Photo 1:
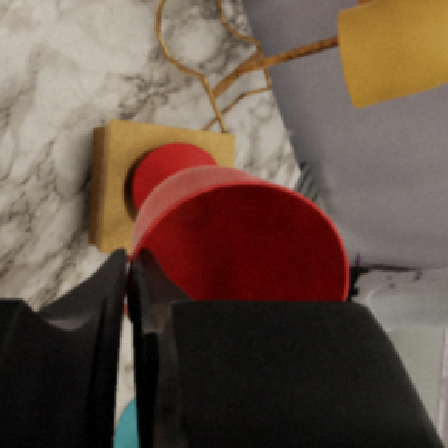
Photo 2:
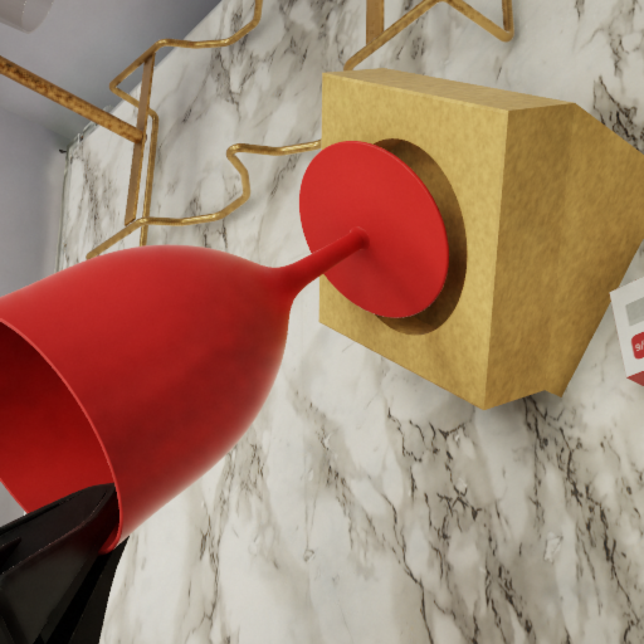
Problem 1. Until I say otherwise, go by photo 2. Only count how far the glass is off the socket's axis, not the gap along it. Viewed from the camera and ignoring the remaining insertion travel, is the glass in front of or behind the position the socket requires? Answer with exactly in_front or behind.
behind

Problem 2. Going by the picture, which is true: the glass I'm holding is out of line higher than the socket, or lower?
higher

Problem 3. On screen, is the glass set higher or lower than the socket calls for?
higher

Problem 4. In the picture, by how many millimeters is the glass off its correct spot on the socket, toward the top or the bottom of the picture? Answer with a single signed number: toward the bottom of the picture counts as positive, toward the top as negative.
-5.1 mm

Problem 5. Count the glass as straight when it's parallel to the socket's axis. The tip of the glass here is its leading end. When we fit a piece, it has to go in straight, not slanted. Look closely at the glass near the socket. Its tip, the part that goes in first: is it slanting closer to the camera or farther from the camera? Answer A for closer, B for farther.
B

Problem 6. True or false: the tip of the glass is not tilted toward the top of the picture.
False
